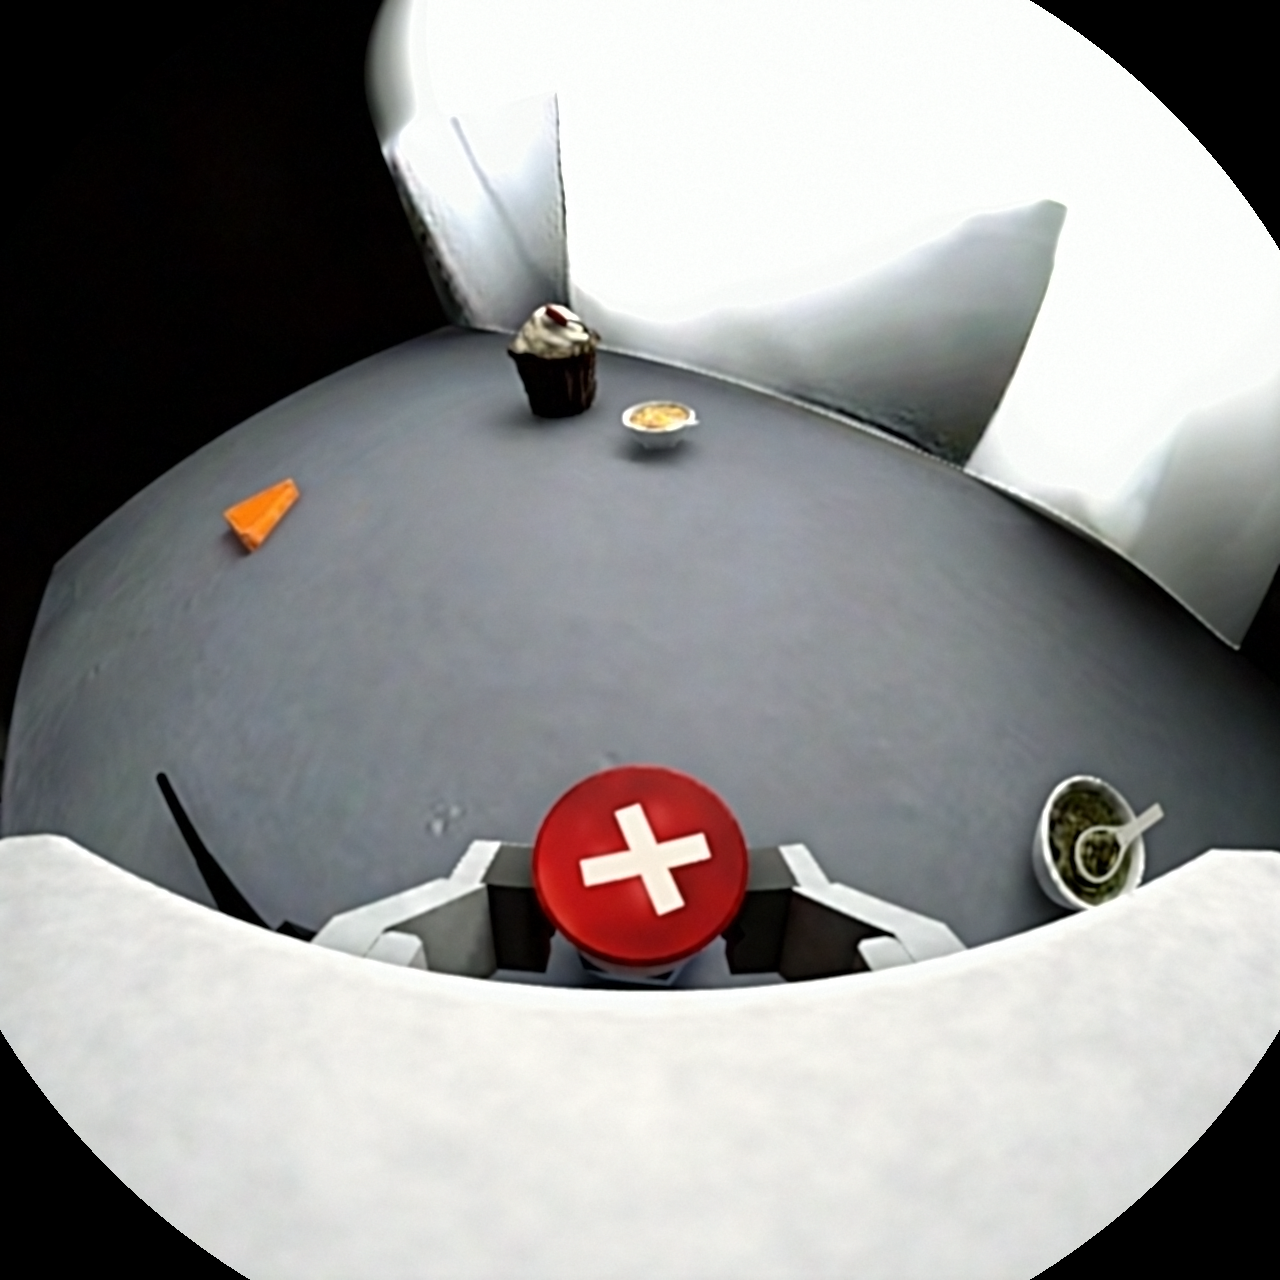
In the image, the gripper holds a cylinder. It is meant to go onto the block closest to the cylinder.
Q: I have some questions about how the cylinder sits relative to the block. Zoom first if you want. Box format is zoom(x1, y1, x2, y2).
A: zoom(510, 750, 790, 1030)
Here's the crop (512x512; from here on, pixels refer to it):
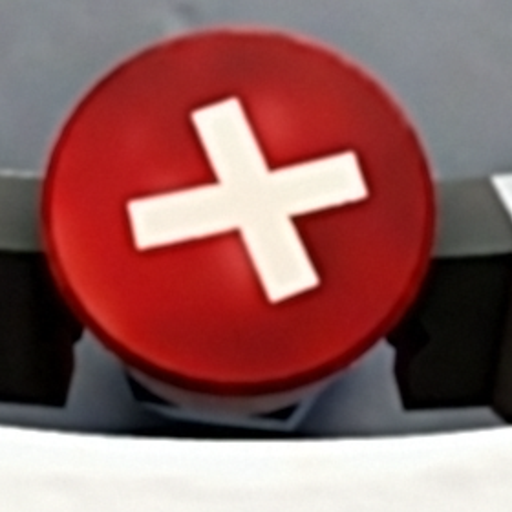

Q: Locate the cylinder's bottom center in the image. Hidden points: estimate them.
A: [234, 276]

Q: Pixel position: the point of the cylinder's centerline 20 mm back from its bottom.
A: [237, 232]

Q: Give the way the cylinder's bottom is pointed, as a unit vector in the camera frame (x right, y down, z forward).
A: [-0.02, 0.65, 0.76]

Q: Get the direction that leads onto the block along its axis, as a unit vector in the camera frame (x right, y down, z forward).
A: [0.06, 0.65, 0.76]

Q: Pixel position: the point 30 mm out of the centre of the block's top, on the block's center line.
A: [201, 221]

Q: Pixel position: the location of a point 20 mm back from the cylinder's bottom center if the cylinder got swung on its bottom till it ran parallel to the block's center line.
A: [218, 230]

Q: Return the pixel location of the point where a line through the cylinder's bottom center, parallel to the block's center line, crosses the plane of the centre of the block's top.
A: [238, 287]

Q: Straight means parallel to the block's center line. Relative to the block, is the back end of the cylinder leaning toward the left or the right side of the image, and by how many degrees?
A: Toward the right side, 5 degrees

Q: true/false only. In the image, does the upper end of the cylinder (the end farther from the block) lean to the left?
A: false

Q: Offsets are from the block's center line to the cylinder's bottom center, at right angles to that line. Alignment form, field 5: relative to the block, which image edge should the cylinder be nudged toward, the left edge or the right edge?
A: Left edge

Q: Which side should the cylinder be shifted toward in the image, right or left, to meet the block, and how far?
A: Left, 1.1 mm
